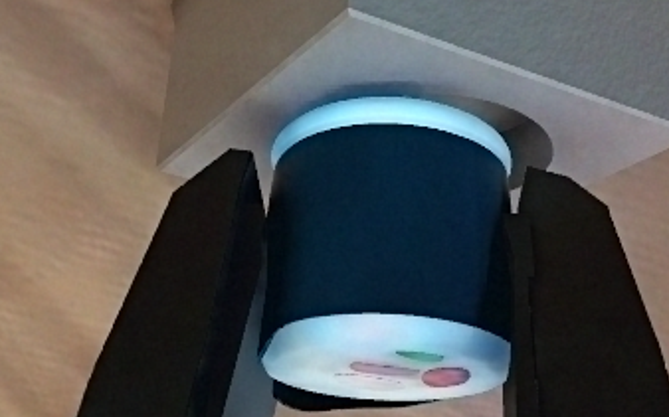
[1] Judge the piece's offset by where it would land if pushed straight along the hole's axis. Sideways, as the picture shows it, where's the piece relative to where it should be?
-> Too far left
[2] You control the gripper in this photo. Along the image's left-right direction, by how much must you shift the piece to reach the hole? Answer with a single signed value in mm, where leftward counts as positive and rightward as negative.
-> -6 mm
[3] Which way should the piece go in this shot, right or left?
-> It should go right.
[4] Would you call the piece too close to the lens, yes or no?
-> Yes
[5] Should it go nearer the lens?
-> No
